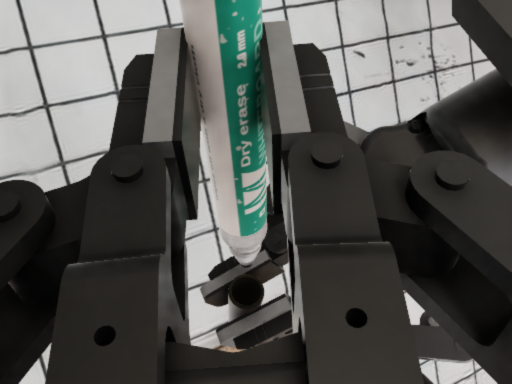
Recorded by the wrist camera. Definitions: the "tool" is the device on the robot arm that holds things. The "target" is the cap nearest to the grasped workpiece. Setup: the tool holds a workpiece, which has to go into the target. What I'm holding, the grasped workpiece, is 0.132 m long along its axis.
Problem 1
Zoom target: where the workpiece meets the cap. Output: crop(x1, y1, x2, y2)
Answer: crop(170, 180, 320, 330)
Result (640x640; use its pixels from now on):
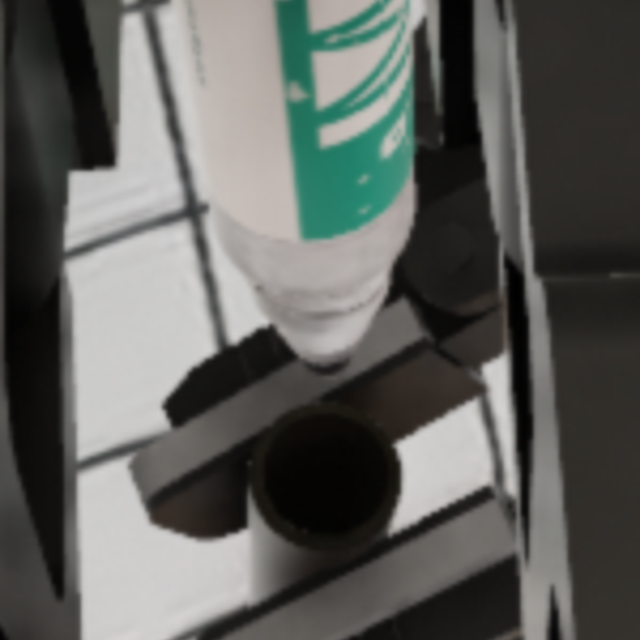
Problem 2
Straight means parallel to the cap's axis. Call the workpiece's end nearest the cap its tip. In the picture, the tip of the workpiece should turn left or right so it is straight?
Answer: left
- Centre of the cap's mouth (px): [326, 473]
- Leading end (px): [329, 371]
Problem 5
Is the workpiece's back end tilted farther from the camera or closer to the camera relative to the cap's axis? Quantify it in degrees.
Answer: 3° farther
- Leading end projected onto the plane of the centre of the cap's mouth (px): [308, 515]
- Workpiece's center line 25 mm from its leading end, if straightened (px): [346, 247]
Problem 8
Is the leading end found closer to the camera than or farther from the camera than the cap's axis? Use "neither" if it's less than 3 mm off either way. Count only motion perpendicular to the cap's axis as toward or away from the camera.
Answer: Closer
